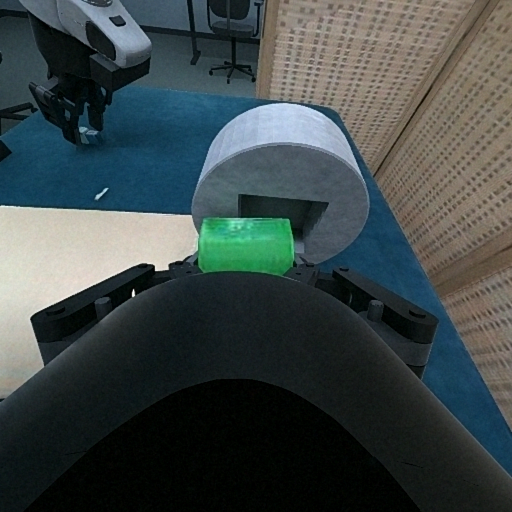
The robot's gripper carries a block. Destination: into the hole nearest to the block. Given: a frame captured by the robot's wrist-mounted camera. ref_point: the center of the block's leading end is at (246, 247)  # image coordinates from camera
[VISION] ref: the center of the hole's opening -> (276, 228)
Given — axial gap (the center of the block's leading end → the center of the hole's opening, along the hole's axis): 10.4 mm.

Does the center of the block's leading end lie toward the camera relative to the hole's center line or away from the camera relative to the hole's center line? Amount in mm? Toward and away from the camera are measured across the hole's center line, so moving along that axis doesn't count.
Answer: Away, 13.6 mm
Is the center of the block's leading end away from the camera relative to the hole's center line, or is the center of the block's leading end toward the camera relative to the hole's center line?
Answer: Away
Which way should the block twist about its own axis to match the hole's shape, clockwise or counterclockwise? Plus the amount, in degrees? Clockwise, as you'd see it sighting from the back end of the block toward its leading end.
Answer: Clockwise, 3°
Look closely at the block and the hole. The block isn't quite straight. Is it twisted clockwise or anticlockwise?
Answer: anticlockwise
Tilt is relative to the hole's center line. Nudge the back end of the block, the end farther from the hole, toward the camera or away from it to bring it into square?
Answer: Away from it
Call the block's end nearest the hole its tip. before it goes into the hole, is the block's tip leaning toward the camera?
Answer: no
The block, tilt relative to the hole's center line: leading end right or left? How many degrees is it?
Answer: Left, 4°
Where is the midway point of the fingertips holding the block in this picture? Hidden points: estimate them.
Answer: (246, 262)
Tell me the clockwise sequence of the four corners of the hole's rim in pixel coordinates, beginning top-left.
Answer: (238, 193), (329, 202), (305, 253), (237, 247)
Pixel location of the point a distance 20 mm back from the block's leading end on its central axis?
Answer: (246, 265)
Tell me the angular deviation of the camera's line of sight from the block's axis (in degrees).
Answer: 43°
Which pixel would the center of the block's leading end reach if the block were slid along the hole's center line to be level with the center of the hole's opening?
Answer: (247, 238)
